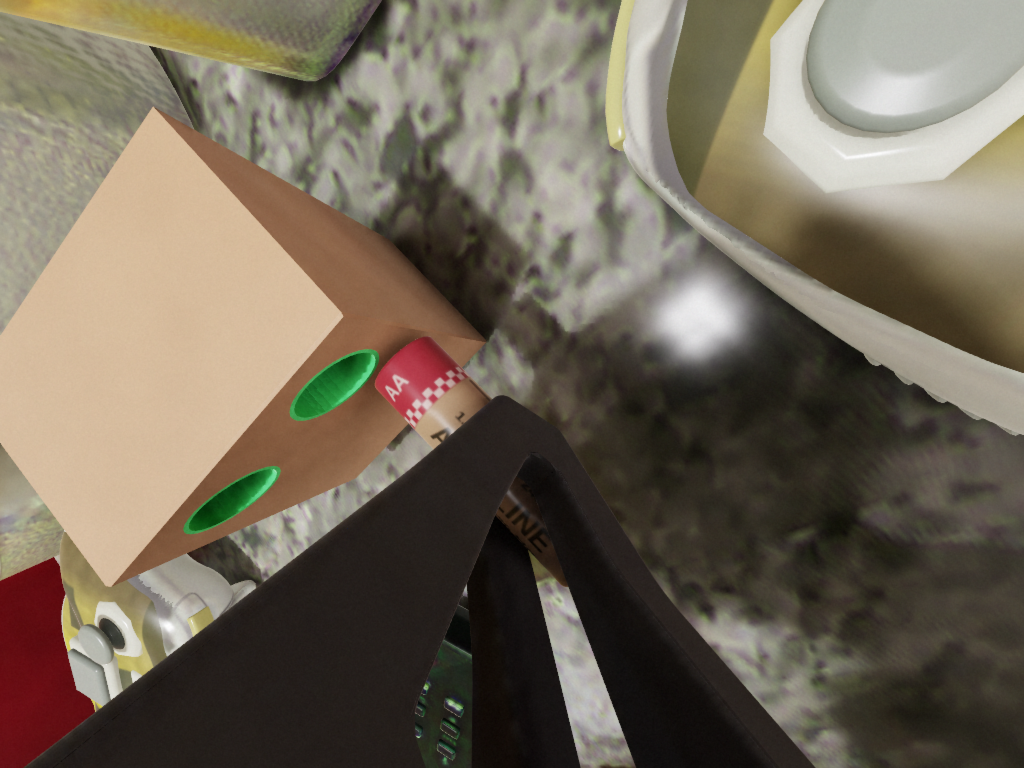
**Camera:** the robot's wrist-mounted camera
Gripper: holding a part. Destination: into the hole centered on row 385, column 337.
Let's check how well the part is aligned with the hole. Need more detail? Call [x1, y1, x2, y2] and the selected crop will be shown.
[190, 190, 600, 600]
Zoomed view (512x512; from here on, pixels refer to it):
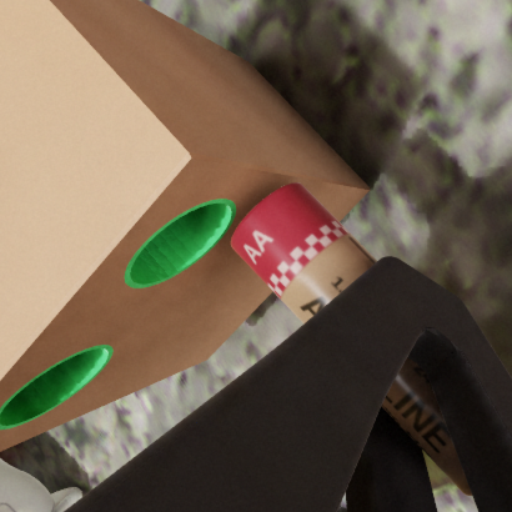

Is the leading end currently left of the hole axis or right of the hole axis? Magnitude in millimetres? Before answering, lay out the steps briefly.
Leading end at (261, 209), hole at (183, 244)
Gap along the axis ≈ 1.4 mm
Pushed straight in, it lands at (255, 203)
Its miss has a component of 81.0 px right
Scale that way ≈ 7.08 px/mm
Offset = 81.0 / 7.08 = 11.4 mm
Final answer: 11.4 mm right

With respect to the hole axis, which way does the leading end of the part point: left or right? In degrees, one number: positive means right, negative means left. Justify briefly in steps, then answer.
Leading end at (261, 209)
30 mm back along its center line: (400, 353)
If it were straight, that would be at (397, 356)
The difference has a component of 4.4 px right
At about 6.93 px/mm, that's 4.4 / 6.93 = 0.6 mm
Its tail end leans asin(0.6 / 30) = 1° that way, so its leading end points left
Final answer: -1

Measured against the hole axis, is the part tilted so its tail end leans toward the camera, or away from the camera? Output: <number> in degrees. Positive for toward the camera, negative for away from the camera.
-1

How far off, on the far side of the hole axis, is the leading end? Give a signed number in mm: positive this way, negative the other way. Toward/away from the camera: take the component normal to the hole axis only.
5.4

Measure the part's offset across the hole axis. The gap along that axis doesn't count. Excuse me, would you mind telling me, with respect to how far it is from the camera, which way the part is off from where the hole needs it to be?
Too far from the camera
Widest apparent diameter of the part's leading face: 94 px
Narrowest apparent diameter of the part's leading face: 30 px
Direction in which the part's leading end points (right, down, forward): [-0.70, -0.71, 0.10]
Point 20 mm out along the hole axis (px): (279, 351)
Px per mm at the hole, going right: 7.6
